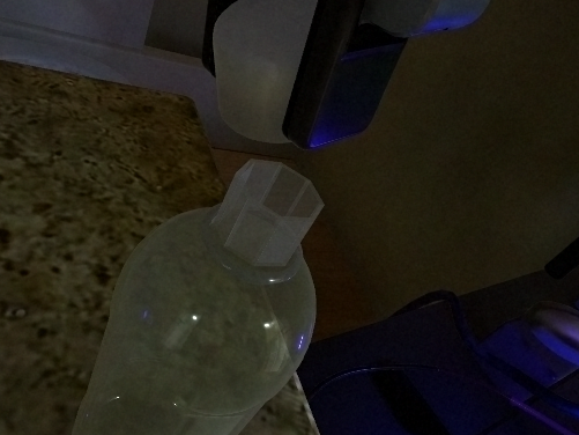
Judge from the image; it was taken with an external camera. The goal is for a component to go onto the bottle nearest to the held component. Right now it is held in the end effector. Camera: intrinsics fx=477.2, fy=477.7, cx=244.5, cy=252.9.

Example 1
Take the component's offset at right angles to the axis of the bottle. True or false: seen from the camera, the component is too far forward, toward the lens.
False
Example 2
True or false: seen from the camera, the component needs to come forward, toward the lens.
True
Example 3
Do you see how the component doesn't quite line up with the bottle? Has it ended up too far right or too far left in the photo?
It's ended up too far left.
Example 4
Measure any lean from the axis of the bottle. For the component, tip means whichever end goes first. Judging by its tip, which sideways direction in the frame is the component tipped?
Right
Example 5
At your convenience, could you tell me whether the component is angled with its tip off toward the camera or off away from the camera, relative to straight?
Away
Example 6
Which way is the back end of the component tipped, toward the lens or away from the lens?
Toward the lens
